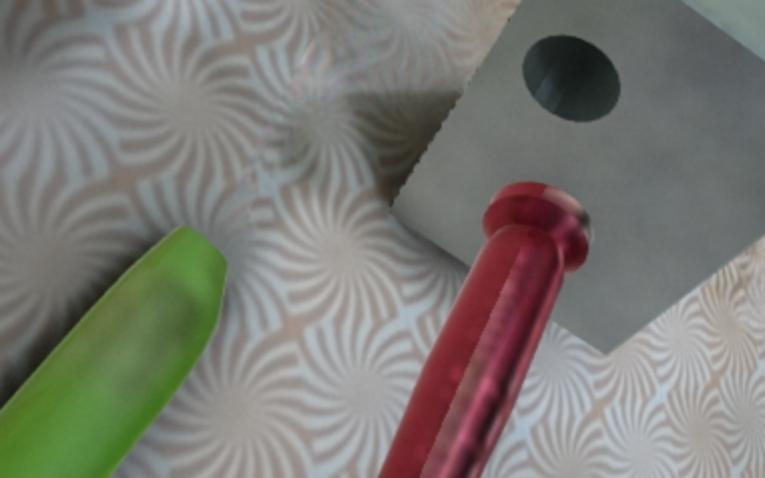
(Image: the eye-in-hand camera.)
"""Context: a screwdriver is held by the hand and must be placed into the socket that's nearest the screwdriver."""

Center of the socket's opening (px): (570, 80)
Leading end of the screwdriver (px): (543, 218)
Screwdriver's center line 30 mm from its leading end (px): (458, 410)
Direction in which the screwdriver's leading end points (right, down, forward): [0.32, -0.70, 0.64]
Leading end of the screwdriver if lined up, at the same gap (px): (503, 199)
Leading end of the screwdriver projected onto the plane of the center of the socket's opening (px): (606, 97)
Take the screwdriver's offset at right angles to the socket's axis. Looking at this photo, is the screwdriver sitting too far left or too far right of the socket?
It's sitting too far right.
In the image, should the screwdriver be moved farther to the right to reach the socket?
No
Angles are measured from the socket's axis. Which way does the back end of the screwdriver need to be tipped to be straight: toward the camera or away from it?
The back end needs to be tipped away from the camera.
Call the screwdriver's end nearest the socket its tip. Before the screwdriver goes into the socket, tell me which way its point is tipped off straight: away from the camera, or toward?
Away
